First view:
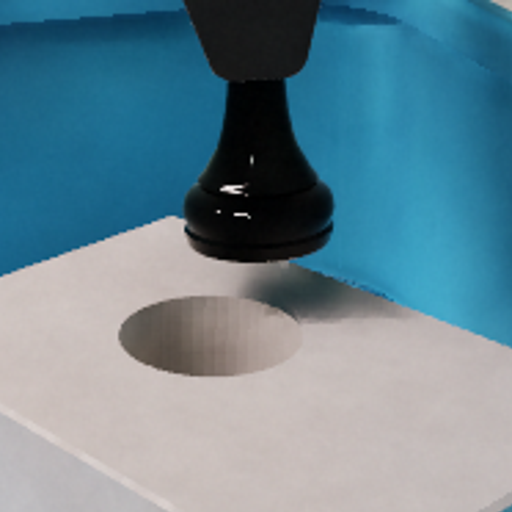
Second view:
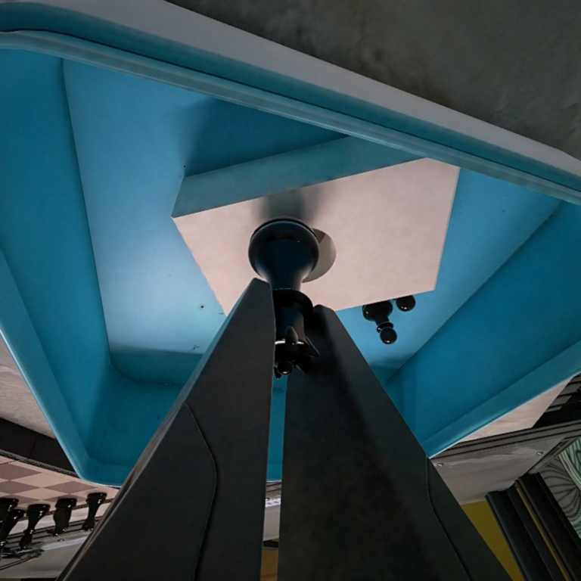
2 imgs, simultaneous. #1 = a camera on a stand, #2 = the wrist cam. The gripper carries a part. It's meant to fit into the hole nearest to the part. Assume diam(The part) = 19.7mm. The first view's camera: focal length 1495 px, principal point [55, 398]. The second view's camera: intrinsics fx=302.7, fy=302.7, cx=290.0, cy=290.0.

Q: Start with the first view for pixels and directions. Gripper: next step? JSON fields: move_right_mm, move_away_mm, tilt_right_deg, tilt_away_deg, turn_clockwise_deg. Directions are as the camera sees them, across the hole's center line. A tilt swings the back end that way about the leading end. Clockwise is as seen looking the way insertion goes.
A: {"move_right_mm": -6.0, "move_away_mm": -12.0, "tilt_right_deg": 3, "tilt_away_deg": -4, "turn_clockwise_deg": 0}
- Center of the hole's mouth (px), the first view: [210, 334]
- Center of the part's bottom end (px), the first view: [258, 240]
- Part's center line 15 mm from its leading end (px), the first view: [257, 128]
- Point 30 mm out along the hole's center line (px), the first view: [214, 106]
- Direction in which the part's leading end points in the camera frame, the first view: [0.07, 0.91, 0.41]
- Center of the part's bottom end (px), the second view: [283, 244]
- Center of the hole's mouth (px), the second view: [301, 257]
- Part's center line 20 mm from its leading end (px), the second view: [284, 293]
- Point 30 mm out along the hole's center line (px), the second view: [316, 328]
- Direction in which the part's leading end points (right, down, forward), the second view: [-0.02, -0.70, 0.71]
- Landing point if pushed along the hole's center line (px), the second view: [281, 228]
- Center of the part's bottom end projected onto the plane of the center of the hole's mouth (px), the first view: [256, 295]
